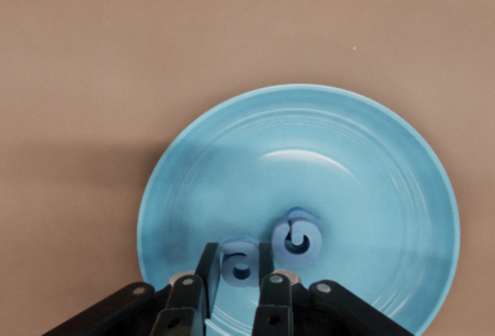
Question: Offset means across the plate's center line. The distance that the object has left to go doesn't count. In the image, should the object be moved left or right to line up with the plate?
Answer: Right
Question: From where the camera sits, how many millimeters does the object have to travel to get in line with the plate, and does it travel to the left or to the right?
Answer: 32 mm, to the right
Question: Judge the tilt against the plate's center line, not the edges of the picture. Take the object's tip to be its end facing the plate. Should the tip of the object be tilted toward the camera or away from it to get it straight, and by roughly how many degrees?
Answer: Away from the camera, 14.9°
